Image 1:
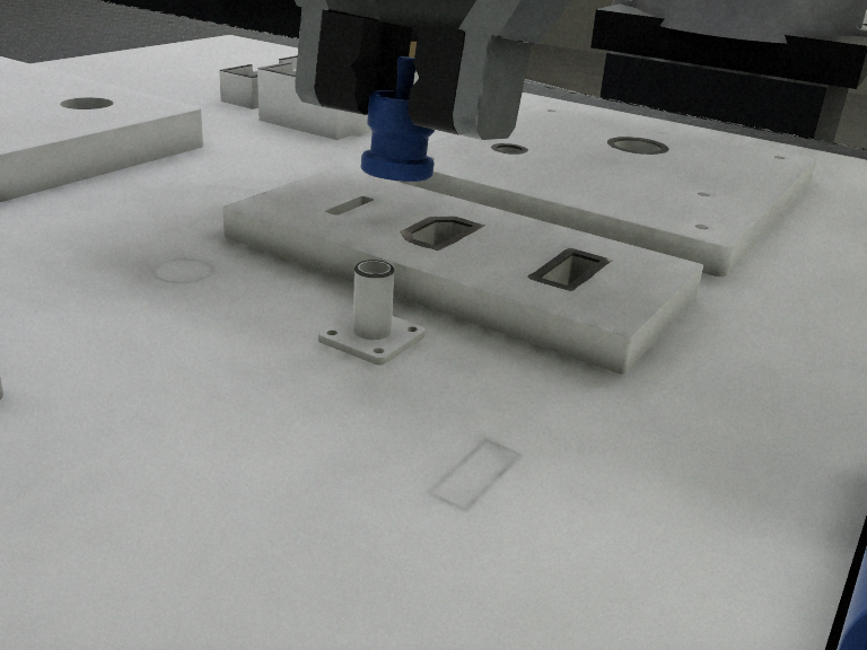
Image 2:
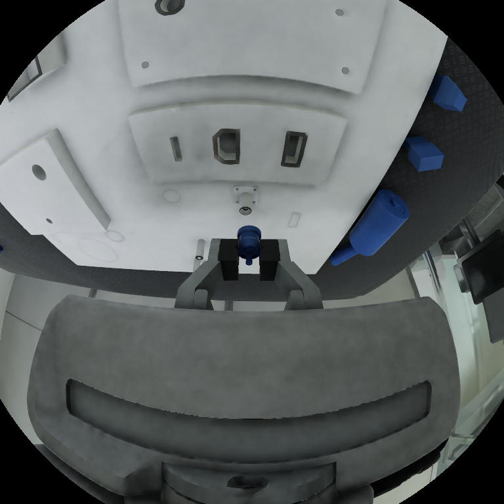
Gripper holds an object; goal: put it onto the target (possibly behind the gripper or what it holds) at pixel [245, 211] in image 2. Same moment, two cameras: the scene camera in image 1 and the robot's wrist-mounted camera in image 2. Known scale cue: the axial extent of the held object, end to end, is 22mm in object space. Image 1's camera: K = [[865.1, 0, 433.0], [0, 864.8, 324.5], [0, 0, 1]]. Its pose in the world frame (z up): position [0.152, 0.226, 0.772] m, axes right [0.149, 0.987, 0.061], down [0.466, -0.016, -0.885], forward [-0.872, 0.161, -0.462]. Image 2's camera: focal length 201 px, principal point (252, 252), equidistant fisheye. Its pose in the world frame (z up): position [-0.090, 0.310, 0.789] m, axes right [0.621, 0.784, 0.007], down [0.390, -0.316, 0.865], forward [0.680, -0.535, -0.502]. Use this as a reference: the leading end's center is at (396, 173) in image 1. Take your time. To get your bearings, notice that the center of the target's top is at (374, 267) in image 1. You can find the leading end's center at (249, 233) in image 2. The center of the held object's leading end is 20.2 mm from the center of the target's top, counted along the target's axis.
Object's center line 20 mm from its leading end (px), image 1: (406, 69)
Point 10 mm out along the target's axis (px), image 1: (375, 222)
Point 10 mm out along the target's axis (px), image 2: (245, 222)
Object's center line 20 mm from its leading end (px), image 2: (249, 260)
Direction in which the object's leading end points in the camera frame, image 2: [0.00, -0.81, 0.59]
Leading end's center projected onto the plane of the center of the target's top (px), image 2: (249, 208)
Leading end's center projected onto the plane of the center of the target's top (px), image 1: (392, 265)

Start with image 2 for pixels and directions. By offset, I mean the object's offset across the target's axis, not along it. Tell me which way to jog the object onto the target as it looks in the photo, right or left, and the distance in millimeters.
Left, 2.5 millimeters

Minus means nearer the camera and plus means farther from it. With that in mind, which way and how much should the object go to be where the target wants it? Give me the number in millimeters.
+3.1 mm

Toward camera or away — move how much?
3.1 mm away from the camera.

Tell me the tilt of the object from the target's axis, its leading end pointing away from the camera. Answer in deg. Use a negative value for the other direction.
+6.2

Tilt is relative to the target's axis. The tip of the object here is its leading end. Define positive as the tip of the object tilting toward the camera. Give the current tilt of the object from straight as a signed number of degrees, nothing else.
-6.2
